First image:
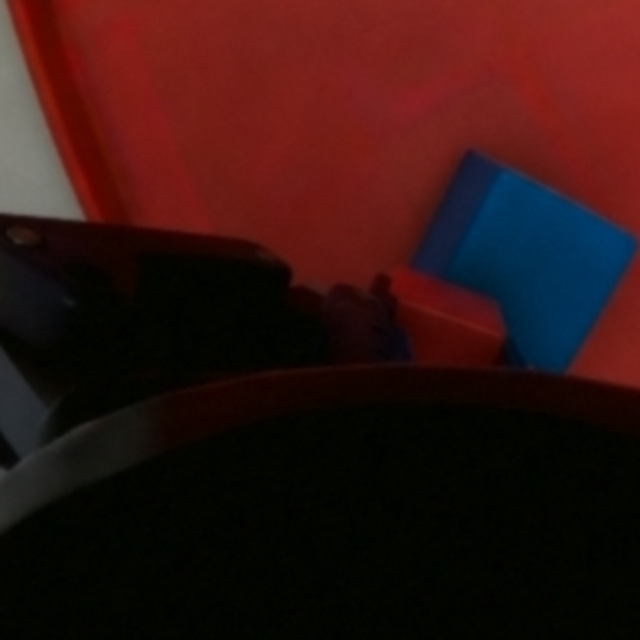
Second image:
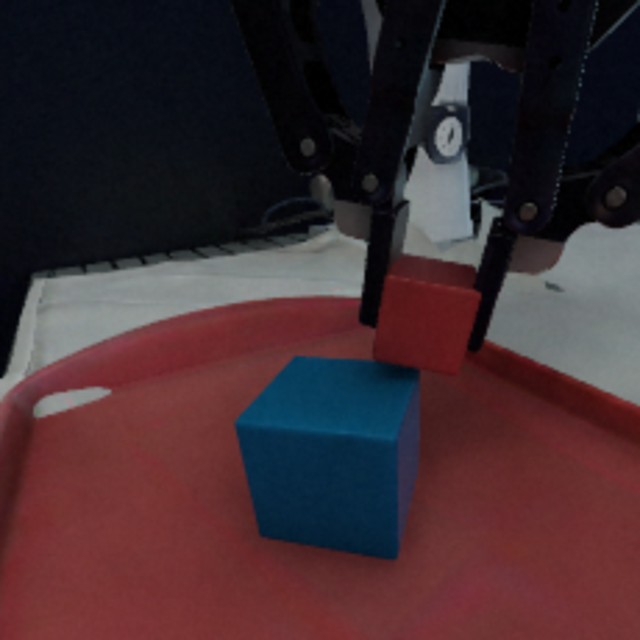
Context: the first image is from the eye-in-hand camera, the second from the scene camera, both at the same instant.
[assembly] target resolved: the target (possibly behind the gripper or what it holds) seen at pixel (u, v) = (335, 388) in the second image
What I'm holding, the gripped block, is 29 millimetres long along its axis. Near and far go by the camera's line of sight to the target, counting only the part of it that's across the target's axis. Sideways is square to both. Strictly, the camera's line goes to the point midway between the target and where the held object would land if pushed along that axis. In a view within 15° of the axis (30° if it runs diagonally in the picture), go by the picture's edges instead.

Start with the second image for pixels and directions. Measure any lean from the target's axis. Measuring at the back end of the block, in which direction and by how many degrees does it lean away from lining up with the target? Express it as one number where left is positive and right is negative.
-11°

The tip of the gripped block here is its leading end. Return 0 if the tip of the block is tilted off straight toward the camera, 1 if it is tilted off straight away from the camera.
1

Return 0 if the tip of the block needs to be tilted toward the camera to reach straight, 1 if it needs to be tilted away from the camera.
0

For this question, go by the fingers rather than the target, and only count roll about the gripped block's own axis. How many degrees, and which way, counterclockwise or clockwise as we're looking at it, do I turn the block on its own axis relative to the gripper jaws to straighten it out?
8 degrees clockwise

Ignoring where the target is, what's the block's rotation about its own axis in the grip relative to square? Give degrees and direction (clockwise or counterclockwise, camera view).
8° counterclockwise

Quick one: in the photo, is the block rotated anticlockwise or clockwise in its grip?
It's rotated anticlockwise in its grip.

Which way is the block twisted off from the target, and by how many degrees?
Counterclockwise, 6°

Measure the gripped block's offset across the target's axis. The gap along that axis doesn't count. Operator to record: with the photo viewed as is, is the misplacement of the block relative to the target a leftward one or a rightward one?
Rightward

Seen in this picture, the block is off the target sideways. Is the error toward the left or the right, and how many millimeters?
Toward the right, 28.1 mm

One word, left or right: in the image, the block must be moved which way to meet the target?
left

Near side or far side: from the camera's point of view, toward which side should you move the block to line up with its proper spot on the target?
Near side

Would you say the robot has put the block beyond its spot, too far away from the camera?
Yes
